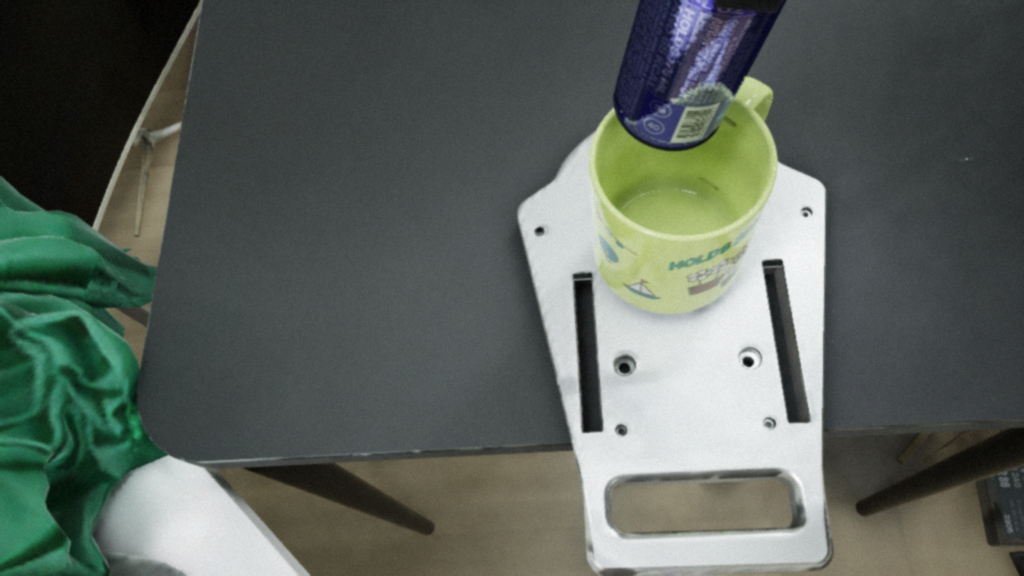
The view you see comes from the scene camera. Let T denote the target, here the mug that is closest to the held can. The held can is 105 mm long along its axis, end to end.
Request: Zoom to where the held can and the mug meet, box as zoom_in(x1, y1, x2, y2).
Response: zoom_in(430, 0, 840, 410)
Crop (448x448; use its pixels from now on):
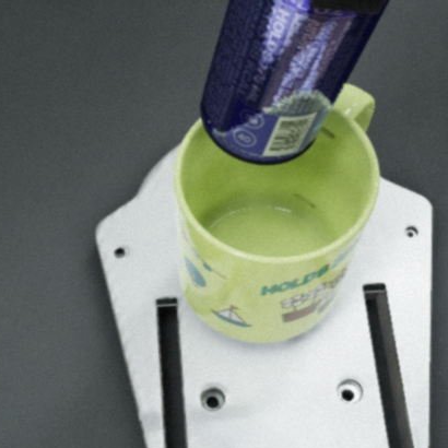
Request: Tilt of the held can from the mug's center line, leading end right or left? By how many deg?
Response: left, 10°
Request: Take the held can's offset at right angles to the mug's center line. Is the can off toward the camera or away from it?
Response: away
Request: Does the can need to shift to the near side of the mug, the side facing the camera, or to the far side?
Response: near
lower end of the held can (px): x=259, y=114
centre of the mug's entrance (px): x=275, y=172
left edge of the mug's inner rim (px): x=180, y=162
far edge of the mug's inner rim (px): x=285, y=94
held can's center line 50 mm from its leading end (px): x=292, y=33
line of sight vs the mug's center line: 33°
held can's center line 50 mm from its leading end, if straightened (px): x=269, y=33
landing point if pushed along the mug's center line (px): x=258, y=122
